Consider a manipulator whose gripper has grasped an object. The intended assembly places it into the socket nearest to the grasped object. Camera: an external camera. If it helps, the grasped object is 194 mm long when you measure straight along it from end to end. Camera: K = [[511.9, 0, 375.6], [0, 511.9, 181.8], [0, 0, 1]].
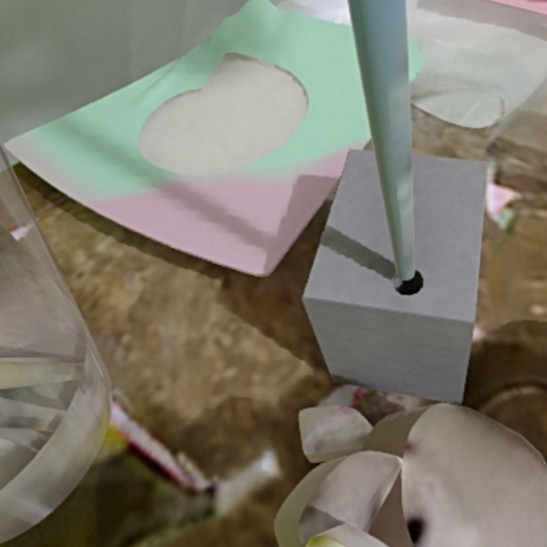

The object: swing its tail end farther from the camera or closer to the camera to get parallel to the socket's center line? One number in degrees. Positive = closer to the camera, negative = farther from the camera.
1
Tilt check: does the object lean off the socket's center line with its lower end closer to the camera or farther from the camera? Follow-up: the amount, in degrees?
closer, 1°
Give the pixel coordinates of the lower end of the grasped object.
(405, 272)
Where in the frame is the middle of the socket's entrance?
(407, 281)
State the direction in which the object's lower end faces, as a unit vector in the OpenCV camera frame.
[0.09, 0.66, 0.75]
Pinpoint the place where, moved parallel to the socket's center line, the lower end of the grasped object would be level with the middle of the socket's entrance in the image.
(406, 278)
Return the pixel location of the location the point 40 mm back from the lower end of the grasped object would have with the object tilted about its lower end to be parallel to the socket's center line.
(396, 115)
